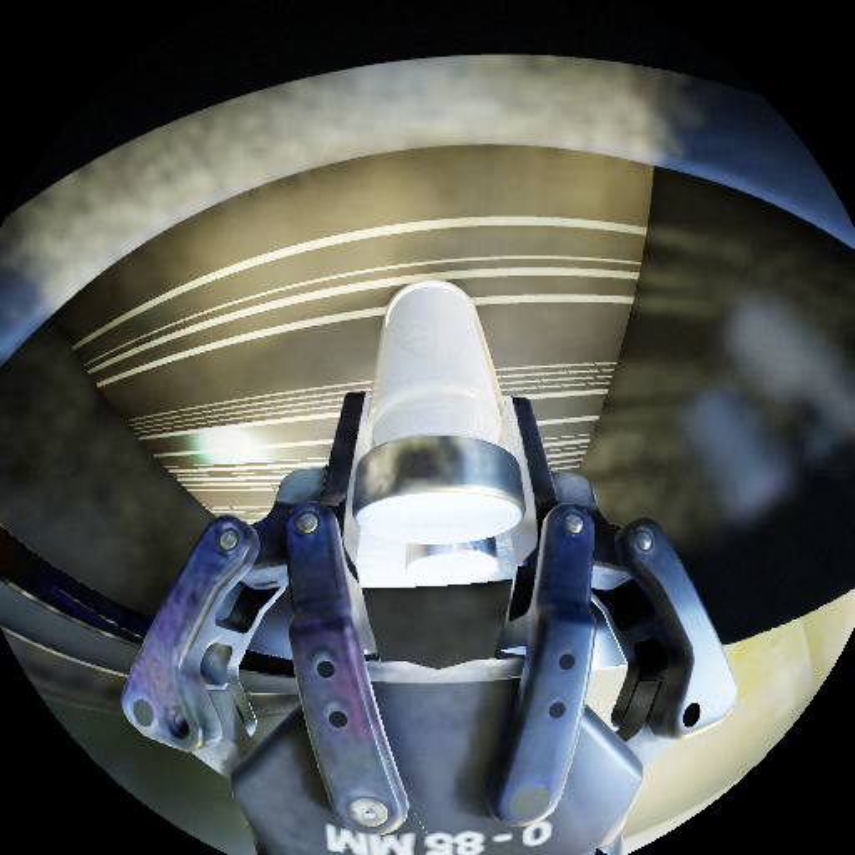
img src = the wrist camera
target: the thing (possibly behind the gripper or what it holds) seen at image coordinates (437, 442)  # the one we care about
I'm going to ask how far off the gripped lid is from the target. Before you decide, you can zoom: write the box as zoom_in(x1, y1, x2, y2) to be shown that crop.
zoom_in(260, 320, 560, 620)
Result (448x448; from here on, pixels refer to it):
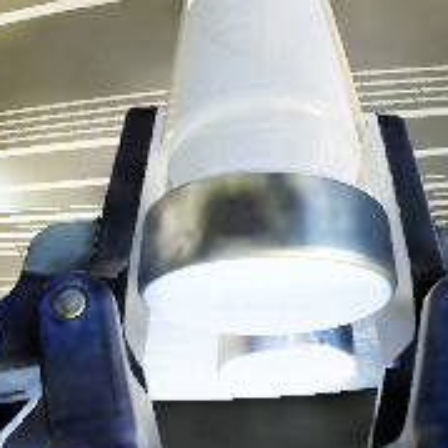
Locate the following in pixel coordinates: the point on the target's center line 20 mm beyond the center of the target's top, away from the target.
(270,270)
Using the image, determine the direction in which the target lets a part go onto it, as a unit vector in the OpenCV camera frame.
[-0.02, -0.73, 0.68]
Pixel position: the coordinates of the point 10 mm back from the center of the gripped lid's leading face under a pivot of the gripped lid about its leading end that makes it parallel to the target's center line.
(268,282)
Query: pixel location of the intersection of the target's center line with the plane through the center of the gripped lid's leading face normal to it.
(268,233)
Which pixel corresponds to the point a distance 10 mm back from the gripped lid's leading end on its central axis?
(267,285)
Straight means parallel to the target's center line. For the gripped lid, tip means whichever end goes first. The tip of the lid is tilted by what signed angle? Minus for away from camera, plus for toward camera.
+9°
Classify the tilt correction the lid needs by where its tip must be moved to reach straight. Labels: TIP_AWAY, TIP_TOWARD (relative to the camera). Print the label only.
TIP_AWAY
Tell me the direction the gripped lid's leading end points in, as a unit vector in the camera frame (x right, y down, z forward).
[-0.01, -0.83, 0.56]
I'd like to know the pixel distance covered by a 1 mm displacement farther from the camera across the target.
3.3
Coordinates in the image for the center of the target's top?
(265,182)
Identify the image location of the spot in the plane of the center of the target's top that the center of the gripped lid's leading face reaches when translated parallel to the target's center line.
(263,182)
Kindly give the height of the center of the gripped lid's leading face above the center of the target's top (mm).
12.2 mm
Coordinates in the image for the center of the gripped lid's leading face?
(266,234)
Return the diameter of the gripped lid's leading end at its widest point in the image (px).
245 px
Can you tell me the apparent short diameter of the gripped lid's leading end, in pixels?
110 px
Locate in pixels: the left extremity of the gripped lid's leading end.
(146,236)
